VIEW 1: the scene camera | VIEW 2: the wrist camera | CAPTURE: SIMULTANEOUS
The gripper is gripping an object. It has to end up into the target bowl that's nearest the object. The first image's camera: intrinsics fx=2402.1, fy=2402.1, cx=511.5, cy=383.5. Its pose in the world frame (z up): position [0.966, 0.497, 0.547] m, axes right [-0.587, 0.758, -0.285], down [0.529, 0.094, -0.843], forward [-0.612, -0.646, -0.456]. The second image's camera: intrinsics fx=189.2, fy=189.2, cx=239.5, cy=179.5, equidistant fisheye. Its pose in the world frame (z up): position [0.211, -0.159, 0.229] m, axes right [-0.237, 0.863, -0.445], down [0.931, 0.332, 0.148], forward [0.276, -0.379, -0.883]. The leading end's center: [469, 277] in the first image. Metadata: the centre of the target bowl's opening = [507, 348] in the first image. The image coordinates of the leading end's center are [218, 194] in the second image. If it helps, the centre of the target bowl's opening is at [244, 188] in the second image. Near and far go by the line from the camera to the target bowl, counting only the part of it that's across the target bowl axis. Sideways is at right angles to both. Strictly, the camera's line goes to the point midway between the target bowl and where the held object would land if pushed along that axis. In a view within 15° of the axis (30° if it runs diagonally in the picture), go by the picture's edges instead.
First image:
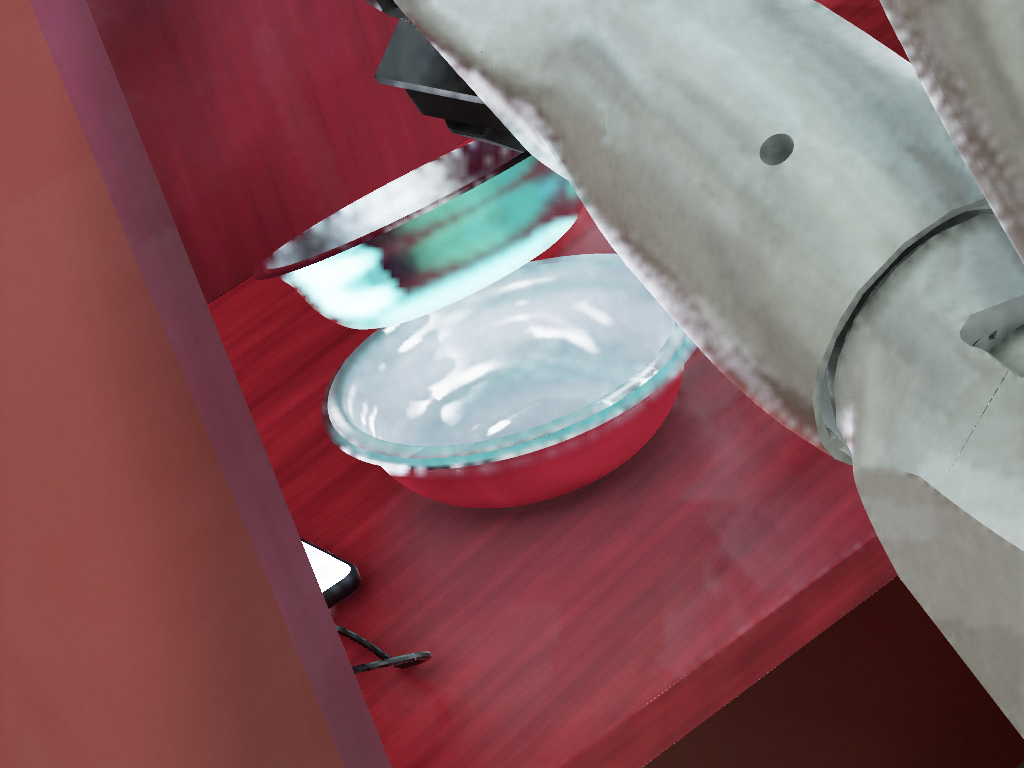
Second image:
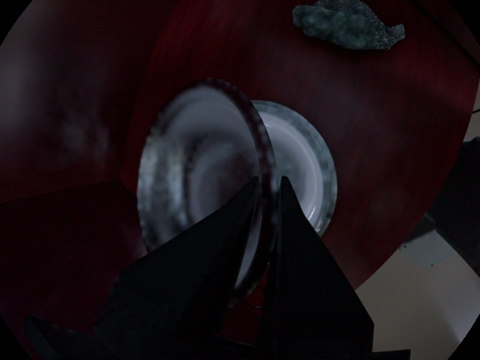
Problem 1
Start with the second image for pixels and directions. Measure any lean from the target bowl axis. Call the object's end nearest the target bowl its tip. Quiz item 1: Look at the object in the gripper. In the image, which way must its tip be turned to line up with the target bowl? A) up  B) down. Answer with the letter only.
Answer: A

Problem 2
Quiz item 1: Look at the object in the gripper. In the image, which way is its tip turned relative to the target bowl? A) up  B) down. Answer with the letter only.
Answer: B

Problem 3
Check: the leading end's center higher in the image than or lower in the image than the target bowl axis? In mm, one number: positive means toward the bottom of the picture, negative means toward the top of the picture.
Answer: -4.5

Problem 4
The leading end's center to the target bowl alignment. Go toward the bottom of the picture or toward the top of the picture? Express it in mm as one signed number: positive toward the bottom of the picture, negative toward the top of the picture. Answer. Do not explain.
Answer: 4.5

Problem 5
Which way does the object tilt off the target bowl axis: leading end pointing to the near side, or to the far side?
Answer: Near side

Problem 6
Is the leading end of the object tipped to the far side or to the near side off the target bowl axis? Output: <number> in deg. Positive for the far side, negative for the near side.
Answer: -10

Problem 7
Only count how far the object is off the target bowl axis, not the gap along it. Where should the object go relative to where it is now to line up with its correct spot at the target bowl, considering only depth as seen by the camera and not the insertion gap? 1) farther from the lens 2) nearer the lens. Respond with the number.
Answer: 2

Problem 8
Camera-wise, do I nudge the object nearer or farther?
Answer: nearer
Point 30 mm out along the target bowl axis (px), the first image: [489, 292]
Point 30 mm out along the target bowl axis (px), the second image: [230, 194]
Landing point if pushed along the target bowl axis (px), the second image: [237, 186]
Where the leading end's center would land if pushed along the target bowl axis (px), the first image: [493, 347]

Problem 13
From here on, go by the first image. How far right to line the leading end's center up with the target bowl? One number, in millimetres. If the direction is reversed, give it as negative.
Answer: 6.2

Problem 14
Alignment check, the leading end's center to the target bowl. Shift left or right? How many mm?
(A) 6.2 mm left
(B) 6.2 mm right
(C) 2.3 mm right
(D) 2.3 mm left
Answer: B

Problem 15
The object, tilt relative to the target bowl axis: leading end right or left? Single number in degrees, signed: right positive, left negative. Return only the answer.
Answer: 8

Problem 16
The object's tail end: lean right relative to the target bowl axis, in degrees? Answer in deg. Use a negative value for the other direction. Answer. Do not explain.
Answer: -8
